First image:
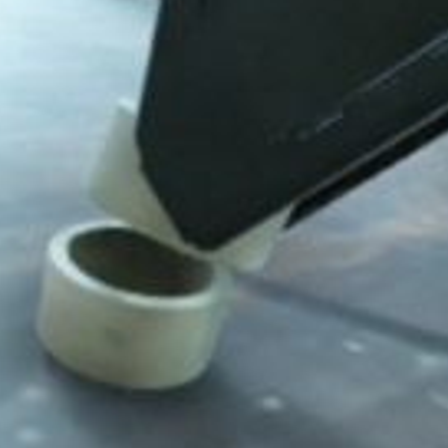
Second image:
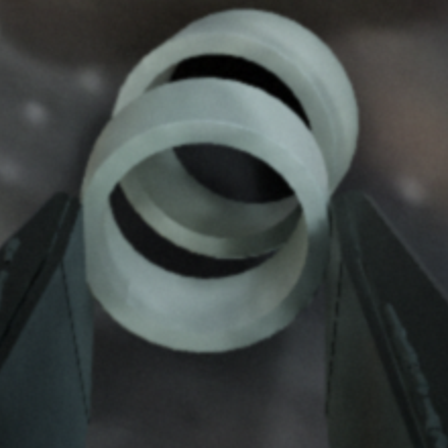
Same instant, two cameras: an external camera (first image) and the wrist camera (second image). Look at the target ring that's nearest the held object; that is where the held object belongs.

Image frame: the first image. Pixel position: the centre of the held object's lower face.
[171, 225]
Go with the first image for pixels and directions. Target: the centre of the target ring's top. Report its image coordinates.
[141, 259]
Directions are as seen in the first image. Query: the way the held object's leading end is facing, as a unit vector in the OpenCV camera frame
[-0.38, 0.85, 0.38]
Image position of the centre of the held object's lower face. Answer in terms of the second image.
[206, 190]
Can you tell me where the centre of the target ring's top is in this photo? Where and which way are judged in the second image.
[220, 147]
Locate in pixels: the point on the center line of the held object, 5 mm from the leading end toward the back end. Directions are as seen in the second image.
[205, 215]
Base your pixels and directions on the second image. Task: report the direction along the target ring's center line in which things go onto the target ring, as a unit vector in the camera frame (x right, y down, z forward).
[0.22, -0.19, 0.96]
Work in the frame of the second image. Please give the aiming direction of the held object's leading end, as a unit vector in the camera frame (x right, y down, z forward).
[-0.02, -0.32, 0.95]
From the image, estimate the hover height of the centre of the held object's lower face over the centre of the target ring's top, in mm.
5
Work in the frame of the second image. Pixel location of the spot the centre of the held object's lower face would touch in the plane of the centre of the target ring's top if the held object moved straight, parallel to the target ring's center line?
[222, 173]
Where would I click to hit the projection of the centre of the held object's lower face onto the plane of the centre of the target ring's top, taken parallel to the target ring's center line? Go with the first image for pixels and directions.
[161, 267]
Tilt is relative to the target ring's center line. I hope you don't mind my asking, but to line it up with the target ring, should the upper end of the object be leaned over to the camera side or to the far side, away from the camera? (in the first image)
Camera side
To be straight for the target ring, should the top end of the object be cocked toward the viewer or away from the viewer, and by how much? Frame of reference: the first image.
Toward the viewer, 11°
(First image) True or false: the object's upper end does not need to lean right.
true
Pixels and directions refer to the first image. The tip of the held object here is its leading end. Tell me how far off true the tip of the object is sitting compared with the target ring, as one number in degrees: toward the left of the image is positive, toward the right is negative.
11°
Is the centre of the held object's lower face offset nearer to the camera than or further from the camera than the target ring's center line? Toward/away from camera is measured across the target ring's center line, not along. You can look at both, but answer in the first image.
Nearer
